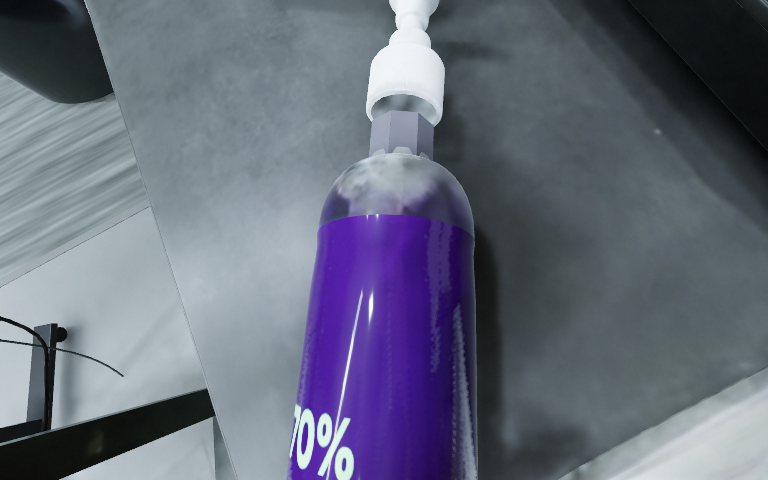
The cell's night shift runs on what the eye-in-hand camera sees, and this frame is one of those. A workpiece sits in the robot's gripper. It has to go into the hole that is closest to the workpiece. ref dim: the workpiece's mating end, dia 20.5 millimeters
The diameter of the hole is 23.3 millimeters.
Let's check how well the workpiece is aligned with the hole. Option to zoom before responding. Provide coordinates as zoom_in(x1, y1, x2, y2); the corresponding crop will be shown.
zoom_in(310, 30, 650, 370)
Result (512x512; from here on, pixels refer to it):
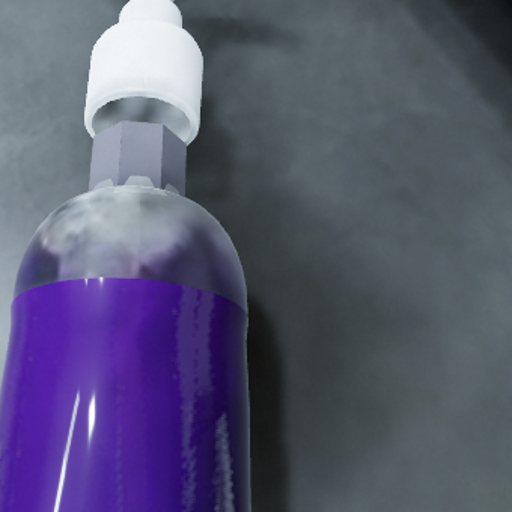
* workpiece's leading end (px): (138, 151)
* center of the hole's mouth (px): (141, 127)
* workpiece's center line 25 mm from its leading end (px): (132, 252)
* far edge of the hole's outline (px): (138, 154)
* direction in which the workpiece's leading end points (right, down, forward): [0.06, -0.95, 0.30]
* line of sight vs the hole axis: 57.1 deg
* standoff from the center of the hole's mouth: 8 mm
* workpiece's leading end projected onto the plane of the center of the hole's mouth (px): (140, 120)
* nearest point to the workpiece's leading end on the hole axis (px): (138, 157)
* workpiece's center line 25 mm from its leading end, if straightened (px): (129, 255)
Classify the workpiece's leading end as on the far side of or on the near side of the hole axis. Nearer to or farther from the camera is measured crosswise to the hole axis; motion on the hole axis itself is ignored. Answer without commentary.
near side
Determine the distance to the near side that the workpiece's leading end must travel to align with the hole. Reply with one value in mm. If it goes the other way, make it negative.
-3
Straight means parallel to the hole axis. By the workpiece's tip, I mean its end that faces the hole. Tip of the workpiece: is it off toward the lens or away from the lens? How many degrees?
Away from the lens, 4.1°
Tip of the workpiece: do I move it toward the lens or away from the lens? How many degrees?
Toward the lens, 4.1°
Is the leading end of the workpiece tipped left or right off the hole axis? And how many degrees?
1.5 deg left
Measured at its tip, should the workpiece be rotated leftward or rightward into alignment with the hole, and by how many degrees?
Rightward, 1.5°
